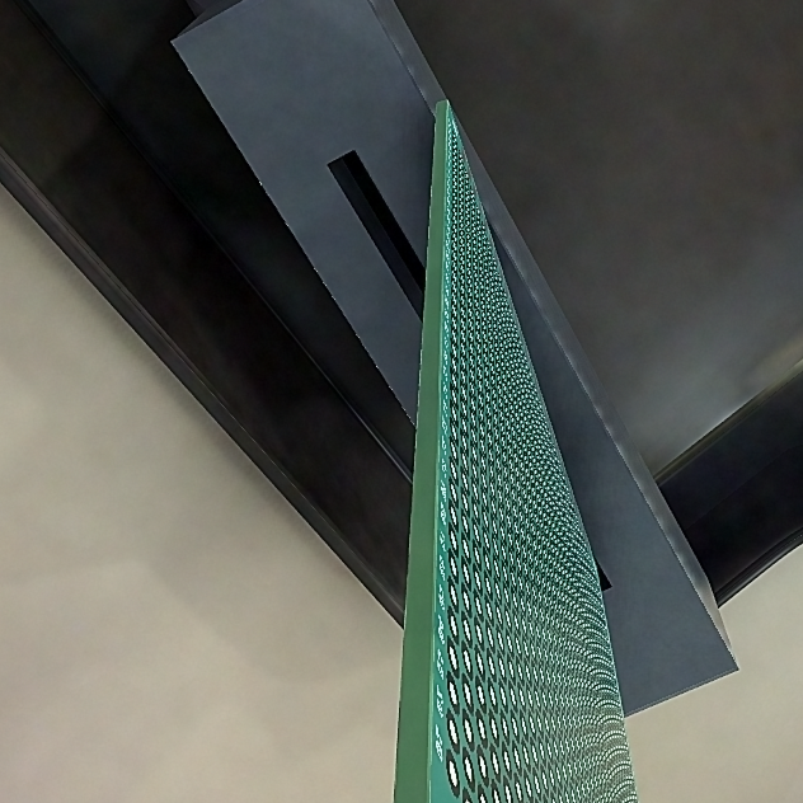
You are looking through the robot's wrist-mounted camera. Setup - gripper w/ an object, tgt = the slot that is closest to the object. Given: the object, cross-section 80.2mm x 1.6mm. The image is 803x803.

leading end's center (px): x=524, y=358
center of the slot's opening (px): x=482, y=394
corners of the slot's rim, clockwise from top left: x=326, y=164, x=354, y=149, x=612, y=587, x=588, y=597
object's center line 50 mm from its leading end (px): x=549, y=567
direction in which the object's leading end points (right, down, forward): [-0.02, -0.42, 0.91]
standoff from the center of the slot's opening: 0.4 mm
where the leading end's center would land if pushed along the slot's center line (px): x=524, y=357
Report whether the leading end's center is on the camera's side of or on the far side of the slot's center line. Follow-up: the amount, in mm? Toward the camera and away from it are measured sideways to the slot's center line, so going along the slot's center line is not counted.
camera's side, 5.4 mm
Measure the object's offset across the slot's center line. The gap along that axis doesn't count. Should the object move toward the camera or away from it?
away
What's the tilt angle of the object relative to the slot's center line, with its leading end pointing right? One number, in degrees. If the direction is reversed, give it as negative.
1
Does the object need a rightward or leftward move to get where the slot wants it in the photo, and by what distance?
Leftward, 6.8 mm
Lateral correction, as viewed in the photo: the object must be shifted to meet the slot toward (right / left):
Left
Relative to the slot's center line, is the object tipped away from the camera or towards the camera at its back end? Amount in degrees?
away, 1 degree
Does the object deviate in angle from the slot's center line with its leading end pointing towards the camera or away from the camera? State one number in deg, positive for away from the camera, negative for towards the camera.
-1
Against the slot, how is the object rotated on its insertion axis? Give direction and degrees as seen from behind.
Clockwise 11°
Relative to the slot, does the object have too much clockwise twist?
Yes.
